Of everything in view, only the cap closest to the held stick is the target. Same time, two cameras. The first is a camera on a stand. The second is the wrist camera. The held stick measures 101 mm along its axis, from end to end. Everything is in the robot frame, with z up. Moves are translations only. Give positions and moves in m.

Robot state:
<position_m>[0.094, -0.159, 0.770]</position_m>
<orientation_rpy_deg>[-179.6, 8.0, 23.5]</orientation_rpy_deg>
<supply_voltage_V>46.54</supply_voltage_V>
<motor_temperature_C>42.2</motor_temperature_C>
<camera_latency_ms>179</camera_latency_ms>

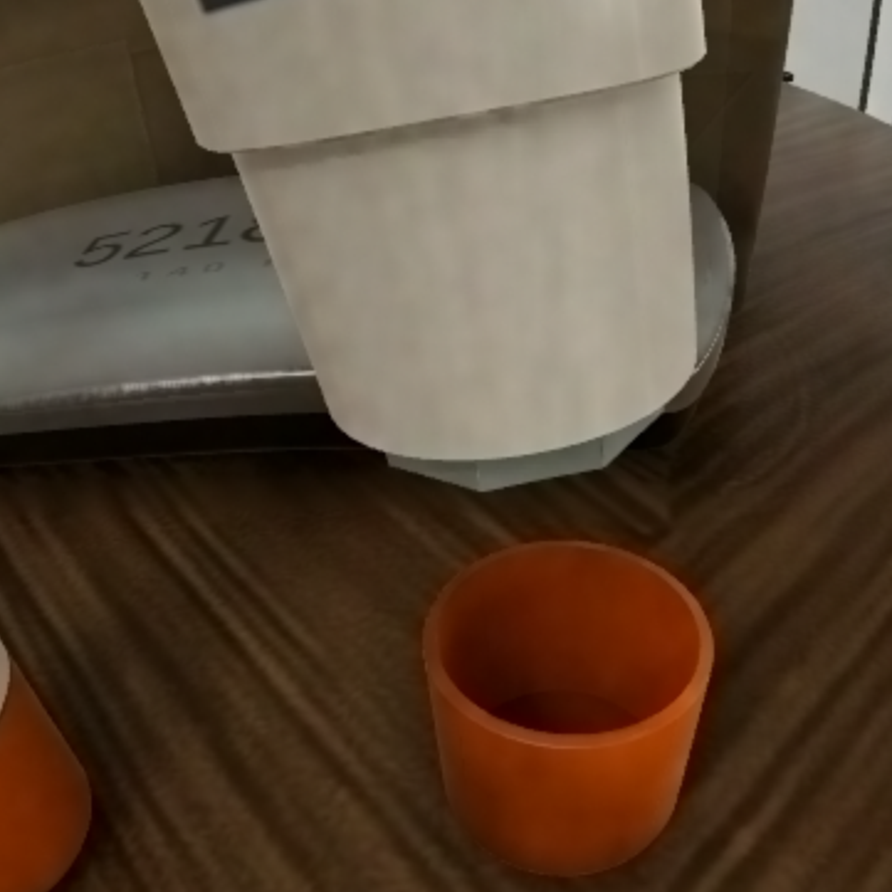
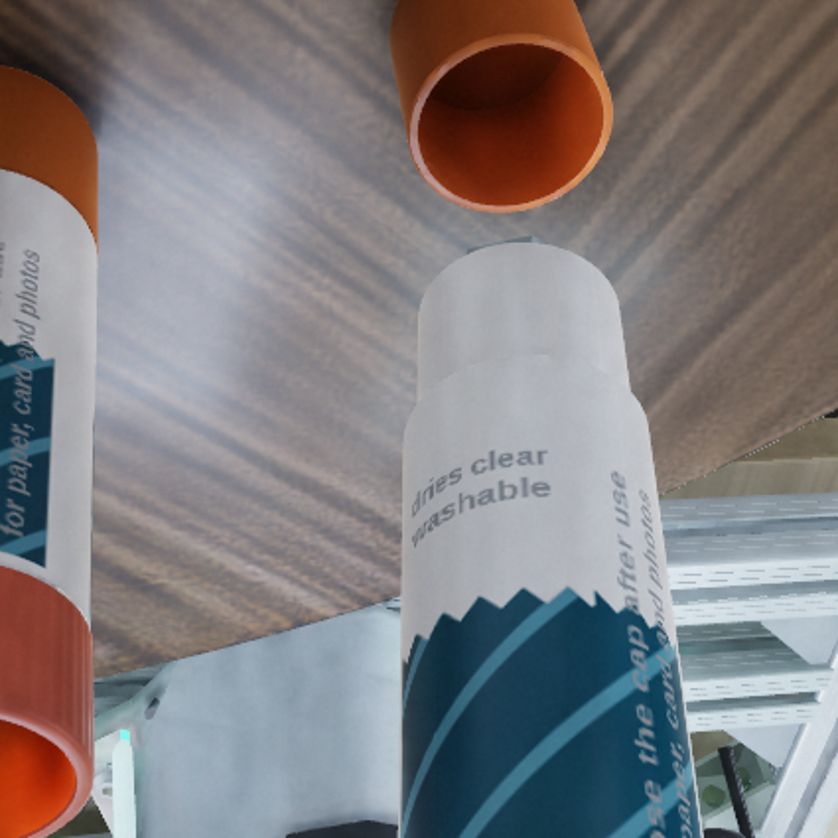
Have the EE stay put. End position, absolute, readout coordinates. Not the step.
[0.094, -0.159, 0.770]
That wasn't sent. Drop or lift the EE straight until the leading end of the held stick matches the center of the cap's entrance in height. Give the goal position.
[0.094, -0.159, 0.743]
